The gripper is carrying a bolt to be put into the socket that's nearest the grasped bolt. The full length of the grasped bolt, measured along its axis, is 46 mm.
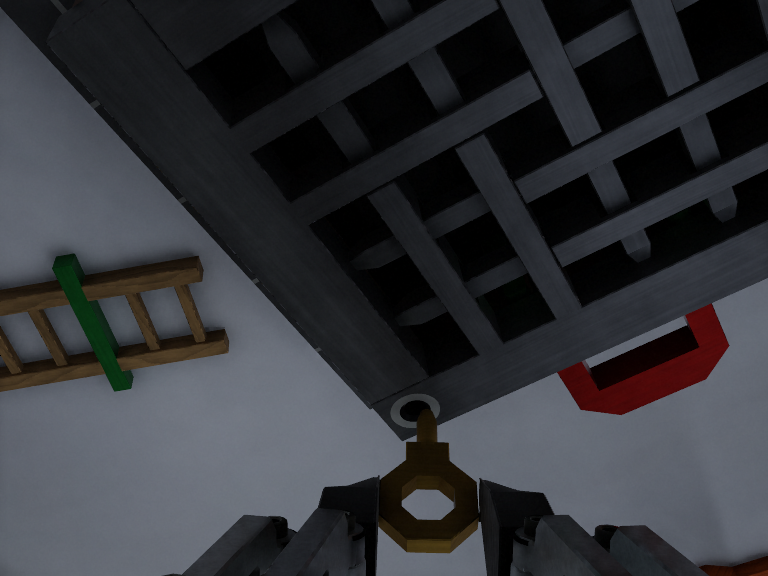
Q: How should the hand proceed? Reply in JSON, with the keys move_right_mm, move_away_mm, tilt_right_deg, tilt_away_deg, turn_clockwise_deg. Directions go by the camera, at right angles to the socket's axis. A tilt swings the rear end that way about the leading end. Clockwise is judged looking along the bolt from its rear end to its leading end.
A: {"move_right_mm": -3.2, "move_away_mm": 2.3, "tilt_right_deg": 7, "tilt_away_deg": 1, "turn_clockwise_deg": 0}
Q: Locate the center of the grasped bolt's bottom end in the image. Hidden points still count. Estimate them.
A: (426, 412)
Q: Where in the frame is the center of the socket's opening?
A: (415, 411)
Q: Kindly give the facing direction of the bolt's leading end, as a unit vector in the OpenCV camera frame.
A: [0.03, -0.63, 0.77]
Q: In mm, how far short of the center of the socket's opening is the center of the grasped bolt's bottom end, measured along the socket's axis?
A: 3 mm
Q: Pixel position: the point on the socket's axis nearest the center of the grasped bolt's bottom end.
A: (416, 419)
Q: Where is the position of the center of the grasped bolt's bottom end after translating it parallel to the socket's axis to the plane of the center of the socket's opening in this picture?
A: (425, 404)
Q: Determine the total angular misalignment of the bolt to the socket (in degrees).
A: 7°
